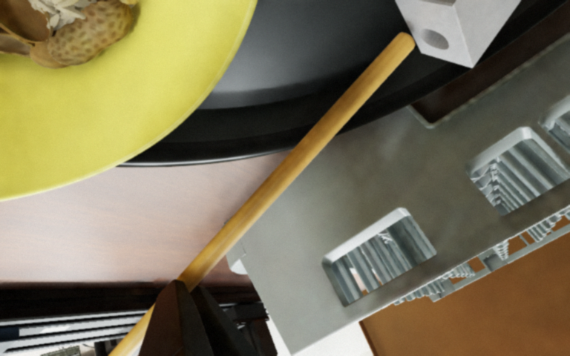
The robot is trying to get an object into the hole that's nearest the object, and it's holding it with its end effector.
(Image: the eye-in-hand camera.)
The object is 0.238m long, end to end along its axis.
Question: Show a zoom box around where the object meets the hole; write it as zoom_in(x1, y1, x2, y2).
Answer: zoom_in(320, 0, 460, 140)
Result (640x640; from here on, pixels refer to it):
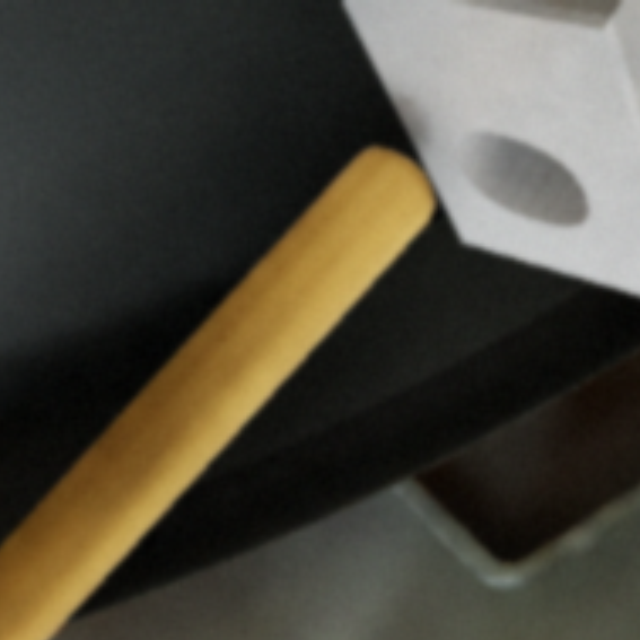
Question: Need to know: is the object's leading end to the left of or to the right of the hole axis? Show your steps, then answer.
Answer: Leading end at [405, 174], hole at [520, 179]
Gap along the axis ≈ 2.8 mm
Pushed straight in, it lands at [428, 141]
Its miss has a component of 97.7 px left
Scale that way ≈ 13.69 px/mm
Offset = 97.7 / 13.69 = 7.1 mm
Answer: left
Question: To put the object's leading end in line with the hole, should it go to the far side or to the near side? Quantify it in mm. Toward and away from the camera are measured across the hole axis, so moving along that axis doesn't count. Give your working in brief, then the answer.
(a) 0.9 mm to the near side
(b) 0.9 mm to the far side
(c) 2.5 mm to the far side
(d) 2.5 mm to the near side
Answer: Leading end at [405, 174], hole at [520, 179]
Gap along the axis ≈ 2.8 mm
Pushed straight in, it lands at [428, 141]
Its miss has a component of 15.0 px to the far side
Scale that way ≈ 6.11 px/mm
Offset = 15.0 / 6.11 = 2.5 mm
Answer: d
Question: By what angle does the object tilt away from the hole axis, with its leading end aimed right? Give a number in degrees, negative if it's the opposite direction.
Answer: 9
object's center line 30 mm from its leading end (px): [128, 479]
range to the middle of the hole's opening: 13.0 cm
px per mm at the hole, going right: 13.9
